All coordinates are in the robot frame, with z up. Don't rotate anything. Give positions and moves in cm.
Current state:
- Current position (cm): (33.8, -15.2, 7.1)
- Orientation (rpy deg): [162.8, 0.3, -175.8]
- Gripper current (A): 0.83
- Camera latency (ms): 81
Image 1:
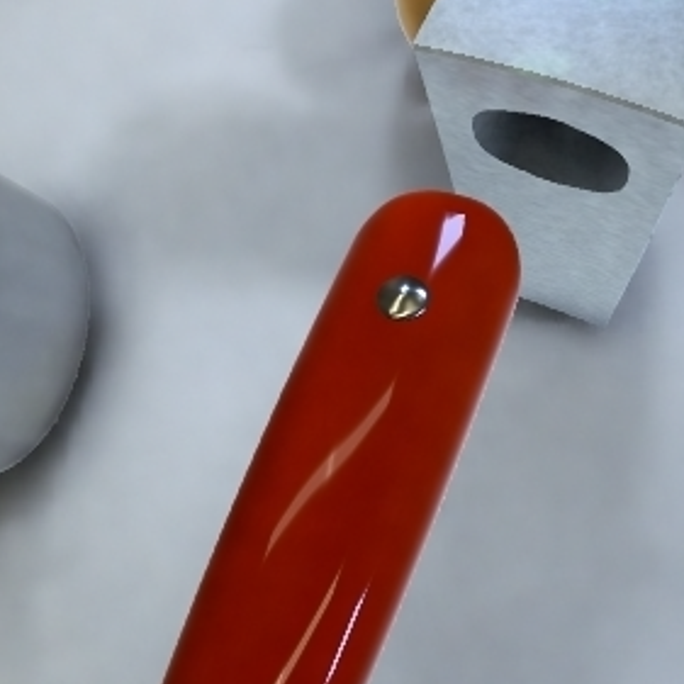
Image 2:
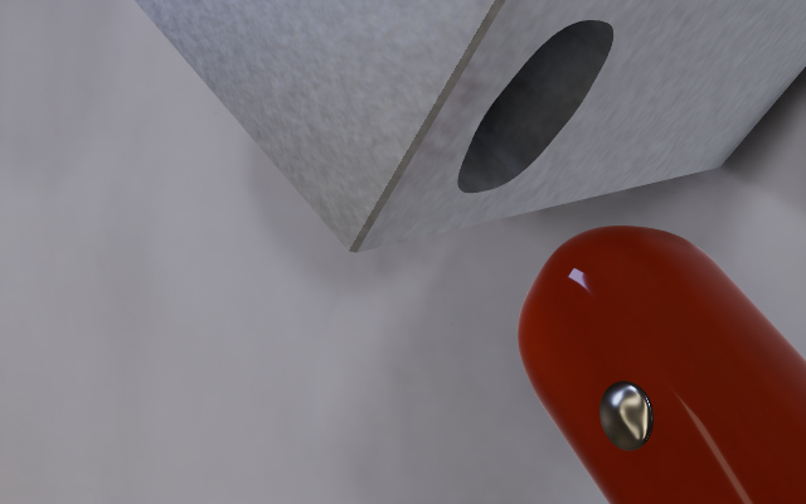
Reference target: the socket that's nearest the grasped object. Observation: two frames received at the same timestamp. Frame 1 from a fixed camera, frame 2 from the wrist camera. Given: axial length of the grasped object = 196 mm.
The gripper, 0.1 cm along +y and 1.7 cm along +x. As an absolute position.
(35.5, -15.1, 7.1)
